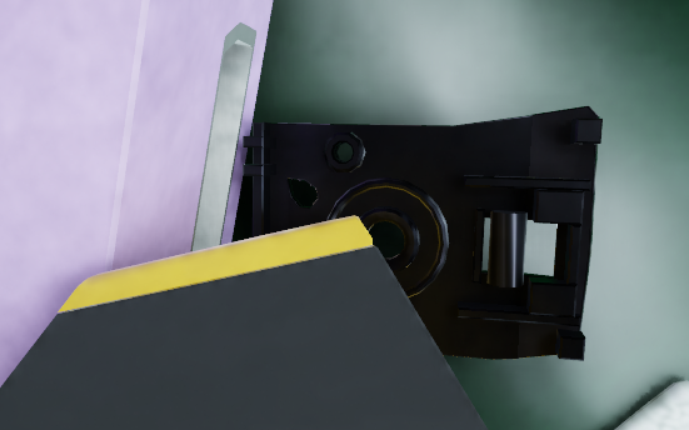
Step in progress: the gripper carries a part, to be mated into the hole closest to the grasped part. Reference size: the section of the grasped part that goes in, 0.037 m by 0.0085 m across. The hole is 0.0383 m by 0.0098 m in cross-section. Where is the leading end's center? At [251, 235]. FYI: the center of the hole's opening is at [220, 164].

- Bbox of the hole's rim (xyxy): [190, 41, 251, 280]
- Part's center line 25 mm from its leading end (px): [402, 243]
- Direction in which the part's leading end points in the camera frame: [-0.98, -0.05, 0.20]
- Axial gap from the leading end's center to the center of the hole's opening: 5.5 mm
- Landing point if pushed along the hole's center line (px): [221, 228]
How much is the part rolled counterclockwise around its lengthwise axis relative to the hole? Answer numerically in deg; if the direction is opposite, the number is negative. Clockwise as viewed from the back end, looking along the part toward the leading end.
0
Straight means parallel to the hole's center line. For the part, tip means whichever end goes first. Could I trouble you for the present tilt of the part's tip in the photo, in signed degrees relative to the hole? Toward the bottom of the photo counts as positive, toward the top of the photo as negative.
+10°
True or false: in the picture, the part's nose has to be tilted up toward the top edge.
True
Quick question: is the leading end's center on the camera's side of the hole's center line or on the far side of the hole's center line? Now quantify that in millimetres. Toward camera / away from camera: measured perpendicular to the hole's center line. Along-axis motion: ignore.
6.2 mm to the far side
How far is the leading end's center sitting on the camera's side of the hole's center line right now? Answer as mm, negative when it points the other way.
-6.2
